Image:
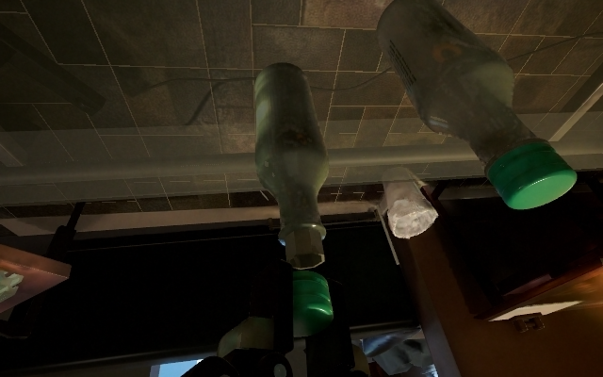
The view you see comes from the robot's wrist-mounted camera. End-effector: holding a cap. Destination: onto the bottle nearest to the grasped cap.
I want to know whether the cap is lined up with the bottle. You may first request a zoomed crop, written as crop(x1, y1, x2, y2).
crop(230, 190, 370, 330)
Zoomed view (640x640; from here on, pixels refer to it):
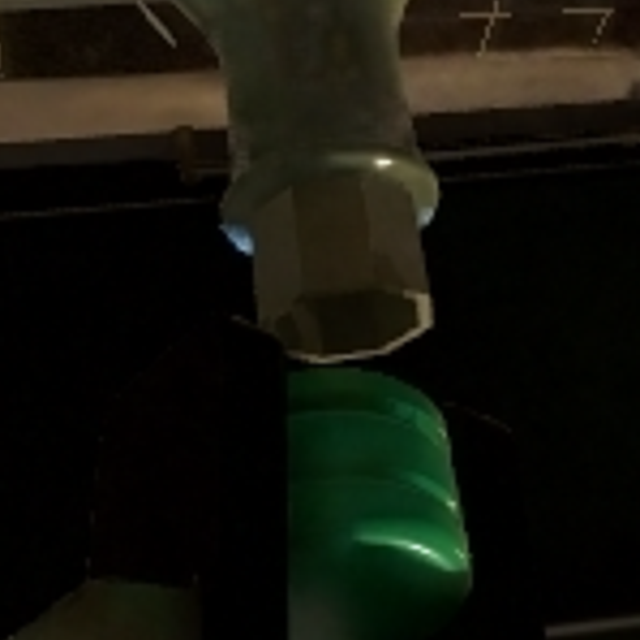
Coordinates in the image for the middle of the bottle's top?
(346, 324)
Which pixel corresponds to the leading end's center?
(318, 446)
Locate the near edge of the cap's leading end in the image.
(307, 366)
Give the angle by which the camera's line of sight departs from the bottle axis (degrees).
66
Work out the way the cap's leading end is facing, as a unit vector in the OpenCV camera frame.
[-0.10, -0.61, 0.79]
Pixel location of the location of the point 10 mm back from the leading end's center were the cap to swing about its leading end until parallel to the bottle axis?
(330, 549)
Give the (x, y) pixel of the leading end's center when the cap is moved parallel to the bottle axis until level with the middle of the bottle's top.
(301, 297)
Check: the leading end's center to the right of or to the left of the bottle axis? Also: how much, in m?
0.0046 m left
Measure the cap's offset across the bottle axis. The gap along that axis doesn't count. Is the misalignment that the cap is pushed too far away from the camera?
No
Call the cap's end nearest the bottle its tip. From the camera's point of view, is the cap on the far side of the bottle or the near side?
The near side
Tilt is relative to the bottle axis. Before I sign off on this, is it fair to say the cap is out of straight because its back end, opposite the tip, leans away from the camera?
No
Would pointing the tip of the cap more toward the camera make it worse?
No
